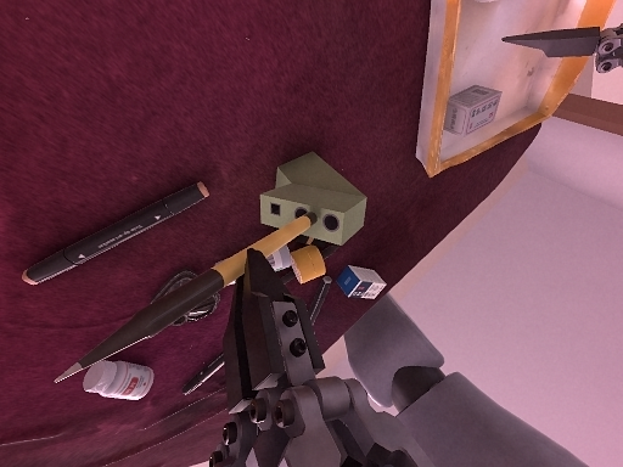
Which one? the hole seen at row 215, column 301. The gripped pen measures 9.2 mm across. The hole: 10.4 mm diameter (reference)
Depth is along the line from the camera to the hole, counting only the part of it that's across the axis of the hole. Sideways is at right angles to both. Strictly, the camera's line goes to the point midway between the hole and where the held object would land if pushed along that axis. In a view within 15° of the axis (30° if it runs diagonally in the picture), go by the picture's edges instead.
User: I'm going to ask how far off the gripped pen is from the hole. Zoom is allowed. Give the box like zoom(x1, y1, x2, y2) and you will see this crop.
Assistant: zoom(240, 140, 370, 270)
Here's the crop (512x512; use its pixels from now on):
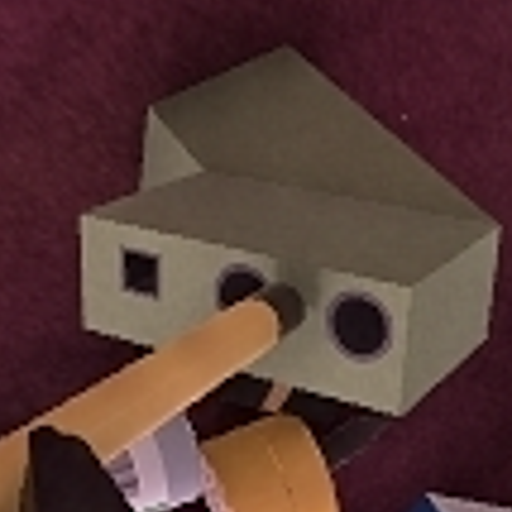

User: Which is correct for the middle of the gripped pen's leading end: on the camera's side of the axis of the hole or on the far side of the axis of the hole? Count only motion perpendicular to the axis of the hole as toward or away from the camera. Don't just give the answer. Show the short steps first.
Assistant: Leading end at (283, 306), hole at (244, 298)
Gap along the axis ≈ 0.6 mm
Pushed straight in, it lands at (285, 305)
Its miss has a component of 32.3 px towards the camera
Scale that way ≈ 4.55 px/mm
Offset = 32.3 / 4.55 = 7.1 mm
Answer: camera's side

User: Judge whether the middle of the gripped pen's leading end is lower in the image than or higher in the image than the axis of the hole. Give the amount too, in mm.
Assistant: 4.7 mm lower

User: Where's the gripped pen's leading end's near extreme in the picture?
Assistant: (304, 295)

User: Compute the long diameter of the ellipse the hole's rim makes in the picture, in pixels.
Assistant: 58

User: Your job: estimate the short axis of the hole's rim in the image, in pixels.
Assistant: 46

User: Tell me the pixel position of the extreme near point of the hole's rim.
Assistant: (264, 286)

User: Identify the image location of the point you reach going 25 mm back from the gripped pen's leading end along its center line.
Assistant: (218, 348)

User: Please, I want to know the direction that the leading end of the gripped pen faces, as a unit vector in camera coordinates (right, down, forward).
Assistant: [0.41, -0.31, 0.86]

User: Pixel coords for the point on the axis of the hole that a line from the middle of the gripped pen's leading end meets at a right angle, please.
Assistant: (242, 299)
